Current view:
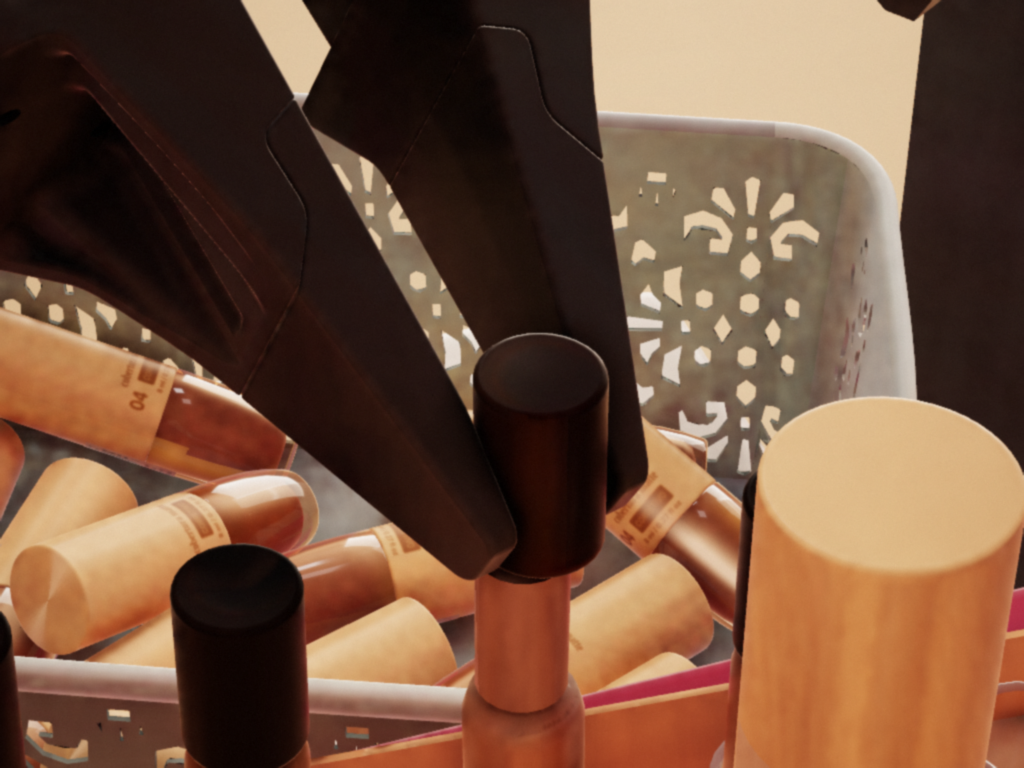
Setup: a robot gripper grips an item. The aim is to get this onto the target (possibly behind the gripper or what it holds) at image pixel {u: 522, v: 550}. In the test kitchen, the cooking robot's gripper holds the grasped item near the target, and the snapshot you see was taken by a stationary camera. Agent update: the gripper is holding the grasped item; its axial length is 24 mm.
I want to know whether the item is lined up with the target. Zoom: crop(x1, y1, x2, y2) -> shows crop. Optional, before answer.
crop(420, 340, 790, 710)
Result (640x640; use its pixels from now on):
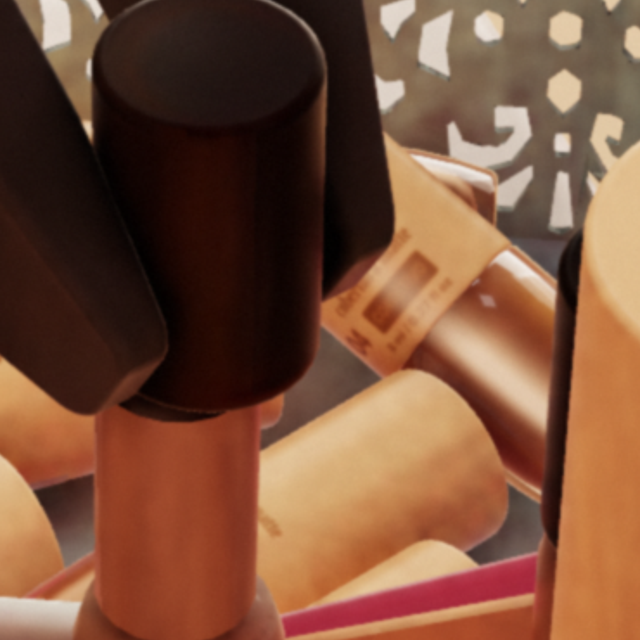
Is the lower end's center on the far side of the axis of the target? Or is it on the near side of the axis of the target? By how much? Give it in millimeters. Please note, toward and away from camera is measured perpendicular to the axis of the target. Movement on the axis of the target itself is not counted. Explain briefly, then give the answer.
Lower end at (207, 339), target at (177, 364)
Gap along the axis ≈ 0.9 mm
Pushed straight on, it lands at (207, 348)
Its miss has a component of 16.5 px to the far side
Scale that way ≈ 10.42 px/mm
Offset = 16.5 / 10.42 = 1.6 mm
Answer: 1.6 mm to the far side
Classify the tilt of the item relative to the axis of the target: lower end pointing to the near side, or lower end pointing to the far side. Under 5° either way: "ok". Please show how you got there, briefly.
Lower end at (207, 339)
20 mm back along its center line: (214, 105)
If it were straight, that would be at (212, 103)
The difference has a component of 2.0 px to the near side
At about 10.22 px/mm, that's 2.0 / 10.22 = 0.2 mm
Its tail end leans asin(0.2 / 20) = 1° that way, so its lower end points to the far side
Answer: ok
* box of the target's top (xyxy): [94, 307, 262, 422]
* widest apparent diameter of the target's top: 168 px
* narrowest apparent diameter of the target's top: 115 px
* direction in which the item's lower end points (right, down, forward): [-0.01, 0.77, 0.64]
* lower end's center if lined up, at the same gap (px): (178, 354)
